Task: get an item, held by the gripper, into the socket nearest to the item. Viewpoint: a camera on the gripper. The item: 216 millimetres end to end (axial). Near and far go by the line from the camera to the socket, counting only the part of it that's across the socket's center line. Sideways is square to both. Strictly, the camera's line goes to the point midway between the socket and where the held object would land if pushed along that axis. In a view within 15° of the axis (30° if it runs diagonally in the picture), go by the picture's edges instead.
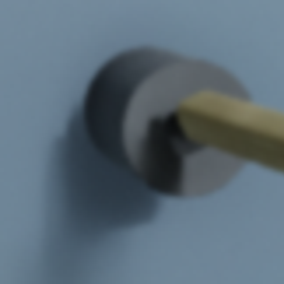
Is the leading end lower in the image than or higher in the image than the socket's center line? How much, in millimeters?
3 mm higher
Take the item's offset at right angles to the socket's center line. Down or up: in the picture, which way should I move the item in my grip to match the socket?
down
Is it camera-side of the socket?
Yes.
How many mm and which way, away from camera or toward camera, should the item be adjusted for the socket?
3 mm away from the camera.
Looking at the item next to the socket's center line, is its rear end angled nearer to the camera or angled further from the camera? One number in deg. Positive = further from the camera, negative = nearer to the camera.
5
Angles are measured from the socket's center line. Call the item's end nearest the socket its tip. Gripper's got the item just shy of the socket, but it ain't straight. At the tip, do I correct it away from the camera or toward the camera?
Away
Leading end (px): [197, 114]
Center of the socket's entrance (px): [190, 128]
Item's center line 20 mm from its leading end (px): [242, 129]
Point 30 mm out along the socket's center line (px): [238, 150]
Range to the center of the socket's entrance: 27.8 cm
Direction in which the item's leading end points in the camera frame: [-0.46, 0.00, 0.89]
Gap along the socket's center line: 12 mm
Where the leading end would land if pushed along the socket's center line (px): [179, 107]
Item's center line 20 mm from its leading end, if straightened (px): [230, 127]
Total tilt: 6°
